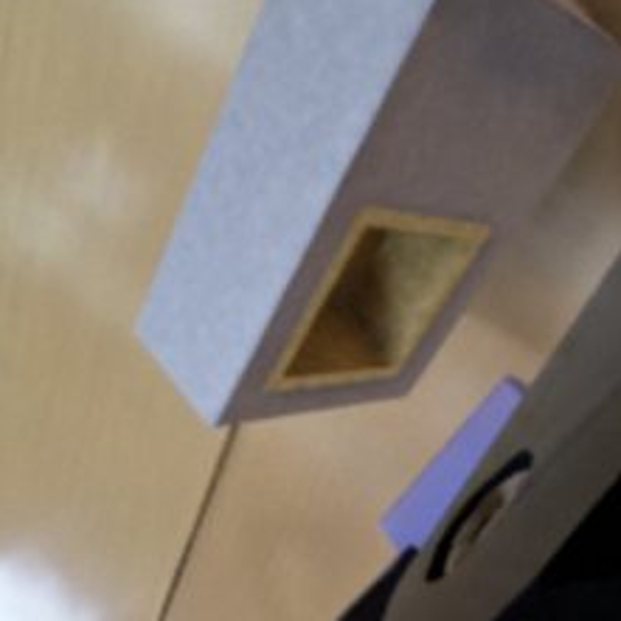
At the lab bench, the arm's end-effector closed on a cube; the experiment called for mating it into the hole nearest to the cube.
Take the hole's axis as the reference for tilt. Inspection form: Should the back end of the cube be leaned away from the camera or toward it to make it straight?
The back end should be leaned 11° away from the camera.
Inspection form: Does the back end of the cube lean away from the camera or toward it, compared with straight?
The back end leans 11° toward the camera.
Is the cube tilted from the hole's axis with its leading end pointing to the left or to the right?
right
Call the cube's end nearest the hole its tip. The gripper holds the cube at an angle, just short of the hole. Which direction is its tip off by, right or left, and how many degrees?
Right, 2 degrees
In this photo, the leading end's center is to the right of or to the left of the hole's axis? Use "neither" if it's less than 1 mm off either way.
left
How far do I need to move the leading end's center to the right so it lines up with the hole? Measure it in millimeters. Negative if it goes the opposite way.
4.0
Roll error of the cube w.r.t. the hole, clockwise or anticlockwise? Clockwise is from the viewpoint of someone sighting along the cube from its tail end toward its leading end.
clockwise
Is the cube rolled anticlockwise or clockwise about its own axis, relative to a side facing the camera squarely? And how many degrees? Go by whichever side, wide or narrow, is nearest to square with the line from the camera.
anticlockwise, 19°
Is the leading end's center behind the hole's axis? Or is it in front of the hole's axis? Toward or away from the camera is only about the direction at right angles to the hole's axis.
in front
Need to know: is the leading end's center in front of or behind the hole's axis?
in front
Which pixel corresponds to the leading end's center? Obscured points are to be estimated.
(488, 461)
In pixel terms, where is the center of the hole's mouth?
(381, 306)
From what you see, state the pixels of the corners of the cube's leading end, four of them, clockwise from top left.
(505, 370), (589, 407), (476, 529), (374, 522)
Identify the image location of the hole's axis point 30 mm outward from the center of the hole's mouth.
(489, 425)
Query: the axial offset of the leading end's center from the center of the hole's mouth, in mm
36.9 mm
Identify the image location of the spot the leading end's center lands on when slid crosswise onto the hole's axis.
(516, 454)
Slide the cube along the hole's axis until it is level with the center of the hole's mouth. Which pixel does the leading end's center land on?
(347, 303)
